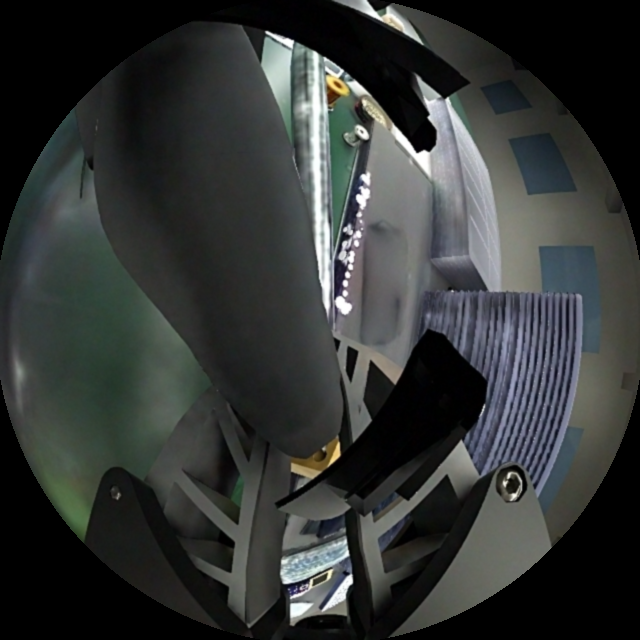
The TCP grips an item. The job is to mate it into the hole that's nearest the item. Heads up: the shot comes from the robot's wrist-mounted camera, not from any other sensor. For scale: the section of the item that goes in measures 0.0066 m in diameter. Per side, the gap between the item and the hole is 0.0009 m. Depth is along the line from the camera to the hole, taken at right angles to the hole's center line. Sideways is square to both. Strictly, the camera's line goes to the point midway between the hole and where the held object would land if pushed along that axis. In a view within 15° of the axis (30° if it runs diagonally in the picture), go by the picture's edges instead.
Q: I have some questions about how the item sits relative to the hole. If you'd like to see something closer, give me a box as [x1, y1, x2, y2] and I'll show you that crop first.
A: [250, 410, 350, 510]
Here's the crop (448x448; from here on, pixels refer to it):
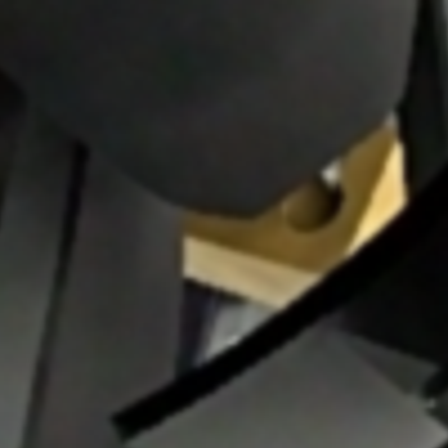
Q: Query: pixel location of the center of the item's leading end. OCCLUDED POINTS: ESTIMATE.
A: (331, 186)
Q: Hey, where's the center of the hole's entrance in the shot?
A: (312, 203)
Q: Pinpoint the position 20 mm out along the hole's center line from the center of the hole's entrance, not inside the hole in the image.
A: (229, 129)
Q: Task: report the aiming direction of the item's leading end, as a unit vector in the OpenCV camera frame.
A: [0.04, 0.90, 0.43]
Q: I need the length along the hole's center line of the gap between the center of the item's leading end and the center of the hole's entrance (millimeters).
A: 3.1
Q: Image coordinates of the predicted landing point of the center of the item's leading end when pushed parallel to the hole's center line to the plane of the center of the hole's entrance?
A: (343, 196)
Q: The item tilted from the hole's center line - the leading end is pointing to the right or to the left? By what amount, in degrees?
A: Hard to tell from this view: somewhere between 36.0° left and 4.0° left. I'd look again from closer, or from another side.
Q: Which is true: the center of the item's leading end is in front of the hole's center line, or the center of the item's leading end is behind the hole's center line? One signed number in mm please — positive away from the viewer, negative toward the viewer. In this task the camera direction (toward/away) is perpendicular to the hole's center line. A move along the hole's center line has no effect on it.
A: -2.8
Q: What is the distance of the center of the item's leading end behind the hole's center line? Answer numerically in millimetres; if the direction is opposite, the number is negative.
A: -2.8
